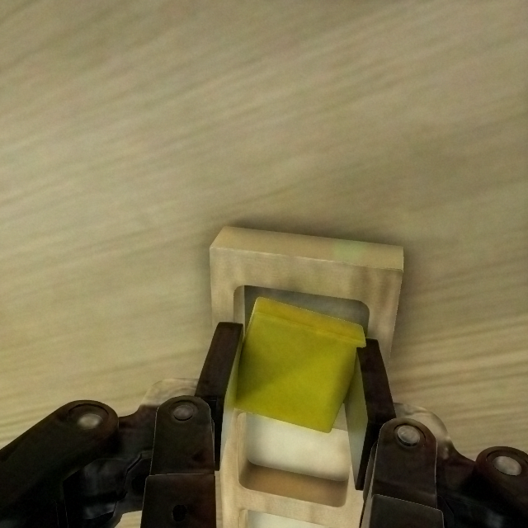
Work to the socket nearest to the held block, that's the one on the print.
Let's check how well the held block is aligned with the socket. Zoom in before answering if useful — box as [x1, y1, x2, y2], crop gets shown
[150, 210, 390, 450]
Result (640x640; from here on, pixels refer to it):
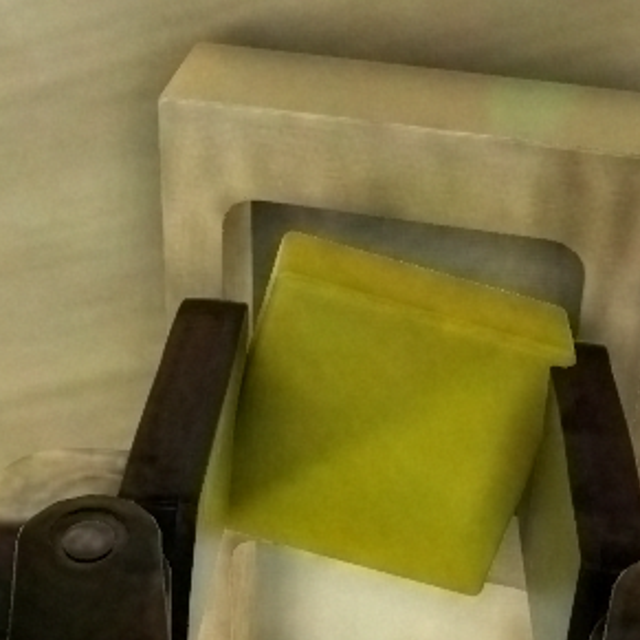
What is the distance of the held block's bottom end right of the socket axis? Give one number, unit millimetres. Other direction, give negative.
-0.3
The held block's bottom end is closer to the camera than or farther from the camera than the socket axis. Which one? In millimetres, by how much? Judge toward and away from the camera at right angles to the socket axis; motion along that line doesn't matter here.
0.4 mm closer
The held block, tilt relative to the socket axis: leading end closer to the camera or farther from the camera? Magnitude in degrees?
9 degrees farther
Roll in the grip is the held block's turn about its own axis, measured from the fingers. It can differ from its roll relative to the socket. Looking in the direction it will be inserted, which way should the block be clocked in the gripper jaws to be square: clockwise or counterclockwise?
Counterclockwise
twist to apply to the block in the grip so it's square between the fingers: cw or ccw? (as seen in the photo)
ccw
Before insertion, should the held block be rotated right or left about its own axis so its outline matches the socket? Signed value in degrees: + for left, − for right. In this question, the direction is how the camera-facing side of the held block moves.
14
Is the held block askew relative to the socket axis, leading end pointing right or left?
Left
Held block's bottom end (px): (384, 388)
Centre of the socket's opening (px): (393, 366)
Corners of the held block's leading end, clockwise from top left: (285, 224), (569, 305), (475, 539), (211, 467)
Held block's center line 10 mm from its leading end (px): (383, 440)
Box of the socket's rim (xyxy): [221, 196, 590, 524]
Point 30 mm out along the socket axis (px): (338, 558)
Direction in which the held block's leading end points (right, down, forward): [0.06, -0.38, 0.92]
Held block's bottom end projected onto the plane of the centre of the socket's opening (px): (392, 362)
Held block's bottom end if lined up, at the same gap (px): (386, 392)
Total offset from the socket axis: 0.5 mm
